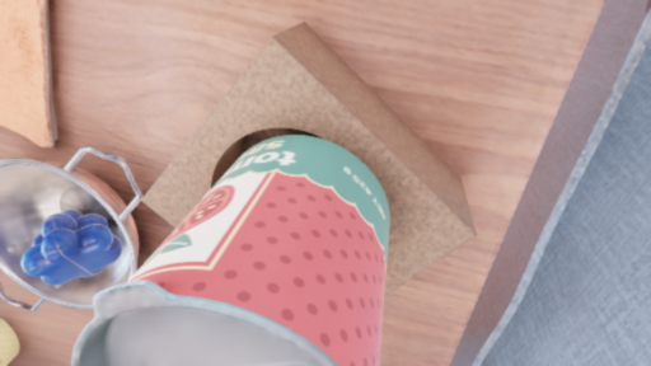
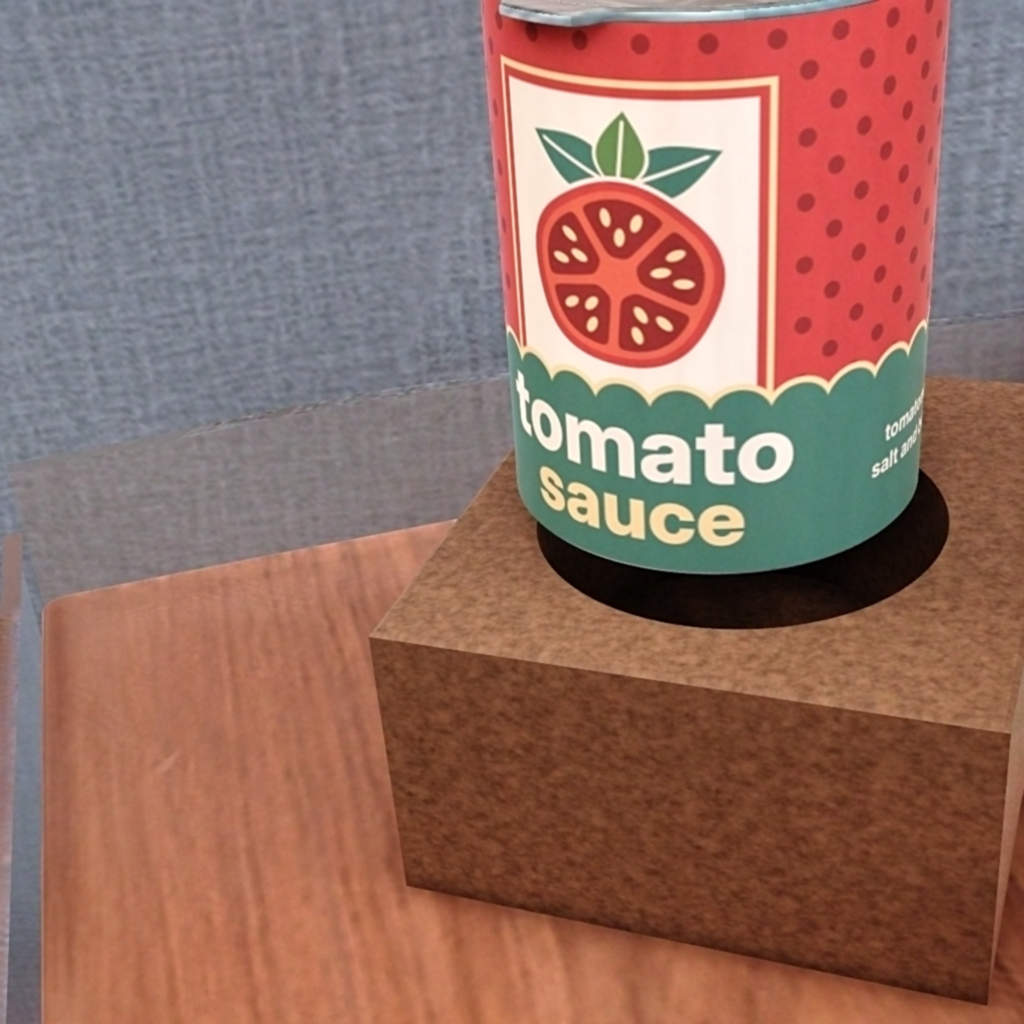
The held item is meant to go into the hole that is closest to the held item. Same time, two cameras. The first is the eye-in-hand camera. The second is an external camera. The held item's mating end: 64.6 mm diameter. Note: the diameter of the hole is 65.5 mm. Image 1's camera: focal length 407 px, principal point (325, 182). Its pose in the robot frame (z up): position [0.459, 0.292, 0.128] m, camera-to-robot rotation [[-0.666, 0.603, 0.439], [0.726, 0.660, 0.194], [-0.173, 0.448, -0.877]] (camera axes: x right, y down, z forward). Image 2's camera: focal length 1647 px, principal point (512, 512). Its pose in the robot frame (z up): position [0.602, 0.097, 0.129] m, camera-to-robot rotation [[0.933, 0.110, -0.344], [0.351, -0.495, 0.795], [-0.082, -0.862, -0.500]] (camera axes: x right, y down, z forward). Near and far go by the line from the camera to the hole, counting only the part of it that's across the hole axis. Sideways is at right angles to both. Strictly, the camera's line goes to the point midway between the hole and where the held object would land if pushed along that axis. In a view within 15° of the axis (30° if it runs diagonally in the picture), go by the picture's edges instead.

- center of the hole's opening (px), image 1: (289, 206)
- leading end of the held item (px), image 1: (304, 213)
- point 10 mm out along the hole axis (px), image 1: (283, 220)
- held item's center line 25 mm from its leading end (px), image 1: (287, 253)
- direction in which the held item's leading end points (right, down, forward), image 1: [0.18, -0.46, 0.87]
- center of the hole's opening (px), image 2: (738, 513)
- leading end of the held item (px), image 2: (714, 470)
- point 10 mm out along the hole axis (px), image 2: (737, 458)
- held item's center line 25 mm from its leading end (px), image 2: (713, 329)
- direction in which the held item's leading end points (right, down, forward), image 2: [0.07, 0.86, 0.50]
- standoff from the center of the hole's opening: 4.6 mm
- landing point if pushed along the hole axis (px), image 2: (714, 495)
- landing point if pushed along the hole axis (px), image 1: (307, 207)
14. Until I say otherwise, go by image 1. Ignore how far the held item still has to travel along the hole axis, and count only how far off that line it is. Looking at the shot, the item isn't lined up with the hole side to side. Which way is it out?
Right
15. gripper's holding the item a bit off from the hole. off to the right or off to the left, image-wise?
to the right
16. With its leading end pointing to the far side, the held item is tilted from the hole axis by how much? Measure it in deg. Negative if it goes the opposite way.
-1
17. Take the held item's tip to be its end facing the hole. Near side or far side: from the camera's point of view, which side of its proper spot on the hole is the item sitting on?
Near side
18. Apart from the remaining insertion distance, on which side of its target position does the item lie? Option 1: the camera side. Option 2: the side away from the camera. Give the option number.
1
